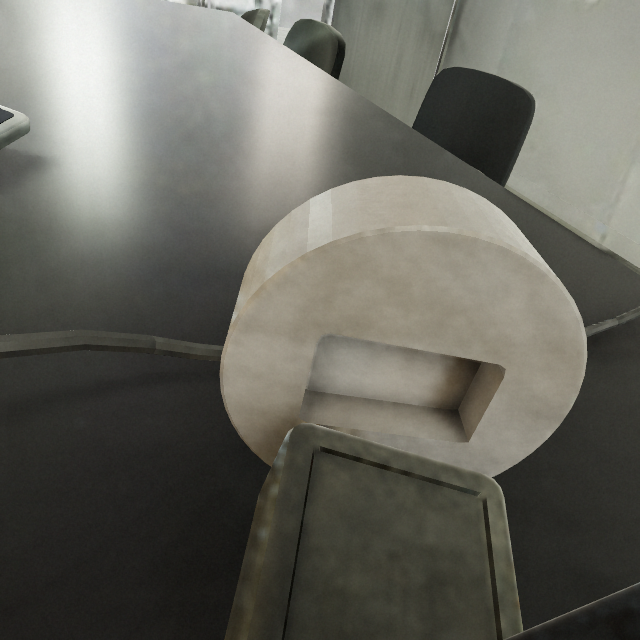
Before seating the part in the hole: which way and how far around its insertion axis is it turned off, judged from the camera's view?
clockwise 6°
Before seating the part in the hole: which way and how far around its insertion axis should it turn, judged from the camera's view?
counterclockwise 6°
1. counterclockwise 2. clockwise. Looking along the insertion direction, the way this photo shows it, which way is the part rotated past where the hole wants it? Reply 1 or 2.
2
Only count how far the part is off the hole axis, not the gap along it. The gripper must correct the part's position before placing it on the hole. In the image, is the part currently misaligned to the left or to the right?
To the left
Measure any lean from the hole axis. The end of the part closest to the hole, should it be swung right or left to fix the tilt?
It should be swung left.
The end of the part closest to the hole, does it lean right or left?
It leans right.
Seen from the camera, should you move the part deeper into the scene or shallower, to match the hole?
Shallower
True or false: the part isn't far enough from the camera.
False
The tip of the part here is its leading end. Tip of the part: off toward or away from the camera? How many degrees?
Toward, 8°
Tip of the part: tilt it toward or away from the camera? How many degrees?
Away, 8°
